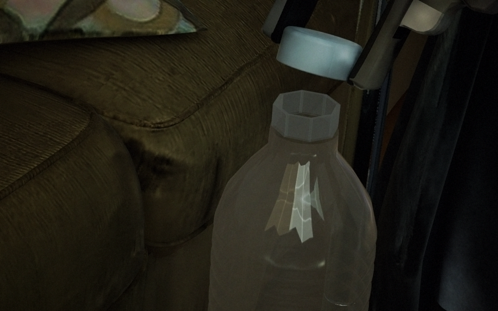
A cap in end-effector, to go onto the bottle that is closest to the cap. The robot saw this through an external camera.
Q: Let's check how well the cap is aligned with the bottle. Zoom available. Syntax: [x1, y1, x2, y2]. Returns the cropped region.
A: [250, 0, 400, 150]
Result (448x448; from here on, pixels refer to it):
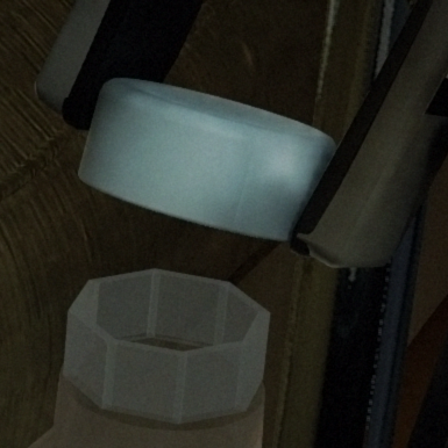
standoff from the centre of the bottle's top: 8.6 mm
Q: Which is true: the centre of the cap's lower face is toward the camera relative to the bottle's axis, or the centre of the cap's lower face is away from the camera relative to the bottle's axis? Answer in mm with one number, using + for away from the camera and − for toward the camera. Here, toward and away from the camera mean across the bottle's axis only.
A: 11.7
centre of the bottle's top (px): [169, 310]
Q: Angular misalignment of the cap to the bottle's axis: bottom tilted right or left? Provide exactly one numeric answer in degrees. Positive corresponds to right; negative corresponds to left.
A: -9
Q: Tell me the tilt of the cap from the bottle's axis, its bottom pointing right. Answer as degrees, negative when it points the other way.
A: -9
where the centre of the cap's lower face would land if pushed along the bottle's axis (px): [187, 272]
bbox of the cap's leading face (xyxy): [76, 175, 312, 243]
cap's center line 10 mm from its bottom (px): [215, 130]
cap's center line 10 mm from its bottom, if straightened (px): [203, 133]
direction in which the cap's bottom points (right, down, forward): [-0.25, 0.95, 0.21]
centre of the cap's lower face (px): [194, 209]
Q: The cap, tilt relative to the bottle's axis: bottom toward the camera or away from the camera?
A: toward
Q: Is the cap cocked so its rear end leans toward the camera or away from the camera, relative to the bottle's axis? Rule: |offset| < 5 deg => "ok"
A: away
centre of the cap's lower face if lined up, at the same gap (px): [177, 246]
